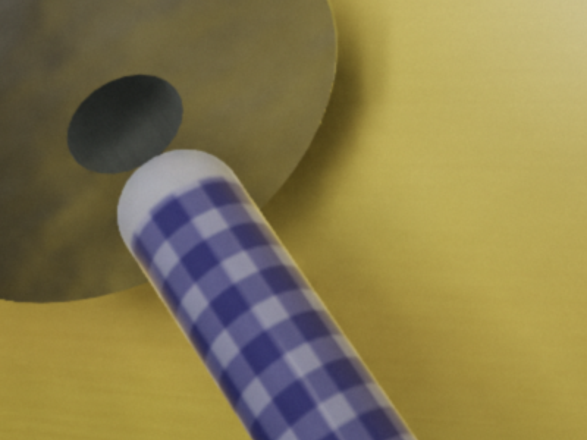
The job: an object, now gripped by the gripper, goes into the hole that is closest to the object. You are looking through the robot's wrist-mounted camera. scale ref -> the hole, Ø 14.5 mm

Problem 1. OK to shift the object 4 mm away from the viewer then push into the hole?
No. Tilt the object's tail end 9° toward the viewer, pivoting on its leading end. Then make that move, and push it straight in.

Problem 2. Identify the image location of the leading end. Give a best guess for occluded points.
(156, 170)

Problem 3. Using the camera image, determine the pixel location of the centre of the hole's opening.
(126, 125)

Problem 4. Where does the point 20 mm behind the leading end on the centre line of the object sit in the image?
(245, 309)

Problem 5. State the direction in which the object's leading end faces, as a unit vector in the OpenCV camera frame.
[-0.53, -0.70, 0.48]

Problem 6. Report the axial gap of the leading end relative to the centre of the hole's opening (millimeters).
12

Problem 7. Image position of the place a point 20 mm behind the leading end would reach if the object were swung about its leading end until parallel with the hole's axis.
(236, 295)

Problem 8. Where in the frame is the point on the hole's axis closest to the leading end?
(167, 189)

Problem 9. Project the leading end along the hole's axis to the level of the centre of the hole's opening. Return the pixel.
(114, 106)
